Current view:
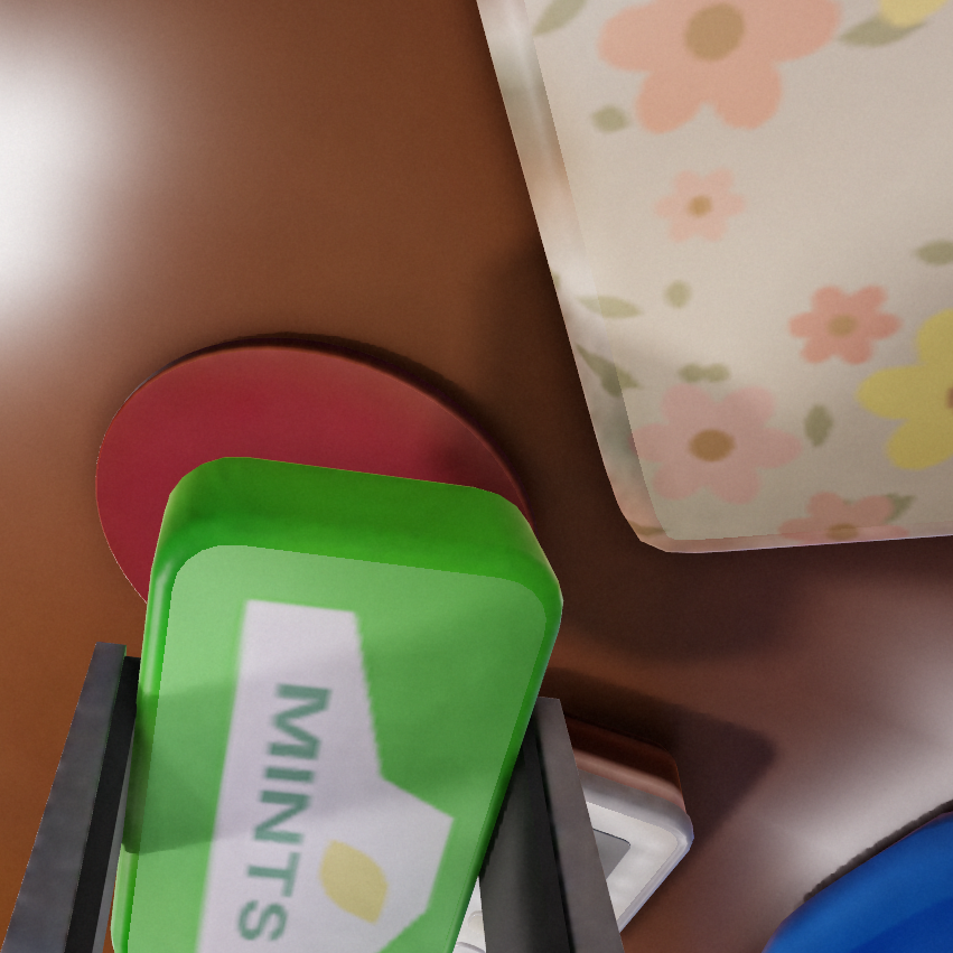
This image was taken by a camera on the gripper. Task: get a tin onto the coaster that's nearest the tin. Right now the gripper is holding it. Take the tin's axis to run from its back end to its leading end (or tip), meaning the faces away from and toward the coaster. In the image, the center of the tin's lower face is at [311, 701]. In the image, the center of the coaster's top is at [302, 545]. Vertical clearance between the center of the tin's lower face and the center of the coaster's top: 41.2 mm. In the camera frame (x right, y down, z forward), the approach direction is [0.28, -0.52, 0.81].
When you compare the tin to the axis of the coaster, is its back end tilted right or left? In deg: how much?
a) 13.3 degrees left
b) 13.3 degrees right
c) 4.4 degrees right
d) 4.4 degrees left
b
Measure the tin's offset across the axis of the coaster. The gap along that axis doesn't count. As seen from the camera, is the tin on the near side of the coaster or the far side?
near
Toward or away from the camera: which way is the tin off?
Toward the camera
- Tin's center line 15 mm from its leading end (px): [315, 776]
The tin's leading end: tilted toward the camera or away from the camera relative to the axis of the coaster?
Away
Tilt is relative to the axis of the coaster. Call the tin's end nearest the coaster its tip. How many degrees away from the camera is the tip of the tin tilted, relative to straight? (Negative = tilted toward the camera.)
14.2°
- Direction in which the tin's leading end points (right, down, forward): [0.00, -0.38, 0.93]
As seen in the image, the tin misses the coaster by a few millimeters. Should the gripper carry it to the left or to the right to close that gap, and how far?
To the left, 10.5 mm
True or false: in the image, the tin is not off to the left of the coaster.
True
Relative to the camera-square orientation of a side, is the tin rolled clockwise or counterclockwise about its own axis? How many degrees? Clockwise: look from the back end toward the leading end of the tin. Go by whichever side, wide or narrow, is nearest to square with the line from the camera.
Clockwise, 11.9 degrees
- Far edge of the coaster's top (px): [259, 681]
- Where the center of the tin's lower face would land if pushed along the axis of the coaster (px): [363, 531]
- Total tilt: 19.3 degrees
